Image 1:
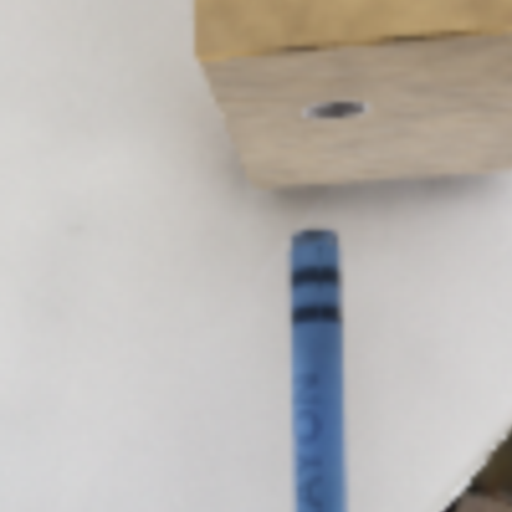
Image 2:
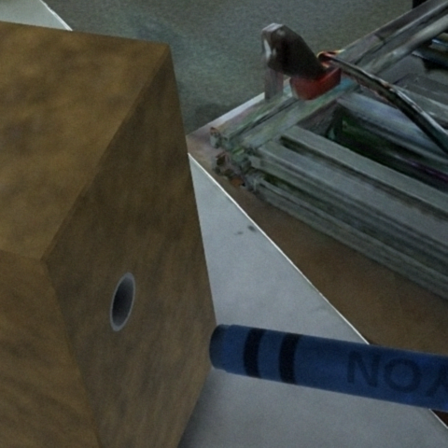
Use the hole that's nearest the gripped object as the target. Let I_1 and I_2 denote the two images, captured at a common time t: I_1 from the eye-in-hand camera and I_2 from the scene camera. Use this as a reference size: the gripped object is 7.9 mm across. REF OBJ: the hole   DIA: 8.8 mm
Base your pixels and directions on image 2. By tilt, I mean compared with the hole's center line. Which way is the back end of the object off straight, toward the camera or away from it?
Toward the camera, by 8°.

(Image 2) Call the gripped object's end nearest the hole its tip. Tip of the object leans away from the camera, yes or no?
Yes

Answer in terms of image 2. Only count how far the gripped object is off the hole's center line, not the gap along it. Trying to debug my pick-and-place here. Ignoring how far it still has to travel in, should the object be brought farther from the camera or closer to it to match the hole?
Farther

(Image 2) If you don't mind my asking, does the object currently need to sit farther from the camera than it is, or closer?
farther

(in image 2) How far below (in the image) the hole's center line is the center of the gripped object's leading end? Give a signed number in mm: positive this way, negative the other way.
3

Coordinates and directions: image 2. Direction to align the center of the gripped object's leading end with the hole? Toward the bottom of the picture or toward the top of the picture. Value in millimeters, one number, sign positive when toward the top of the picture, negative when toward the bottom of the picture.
3

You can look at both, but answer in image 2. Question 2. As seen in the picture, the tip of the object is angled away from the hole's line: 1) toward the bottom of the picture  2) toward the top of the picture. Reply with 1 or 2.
1

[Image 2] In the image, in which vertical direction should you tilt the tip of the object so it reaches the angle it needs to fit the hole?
Up
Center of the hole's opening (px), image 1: [335, 110]
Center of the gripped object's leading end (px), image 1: [314, 235]
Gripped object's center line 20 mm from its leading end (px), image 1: [317, 362]
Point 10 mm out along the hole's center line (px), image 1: [336, 177]
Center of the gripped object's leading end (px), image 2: [217, 346]
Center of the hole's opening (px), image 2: [122, 301]
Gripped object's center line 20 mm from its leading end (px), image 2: [338, 366]
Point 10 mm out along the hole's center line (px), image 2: [176, 316]
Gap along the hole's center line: 18 mm
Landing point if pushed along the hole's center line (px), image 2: [115, 317]
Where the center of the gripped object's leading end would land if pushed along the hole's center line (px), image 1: [312, 112]

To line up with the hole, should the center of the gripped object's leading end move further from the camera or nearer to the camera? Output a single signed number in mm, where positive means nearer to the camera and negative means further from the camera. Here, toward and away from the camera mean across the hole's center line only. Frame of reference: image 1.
0

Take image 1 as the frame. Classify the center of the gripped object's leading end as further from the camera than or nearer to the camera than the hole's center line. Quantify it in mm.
0 mm
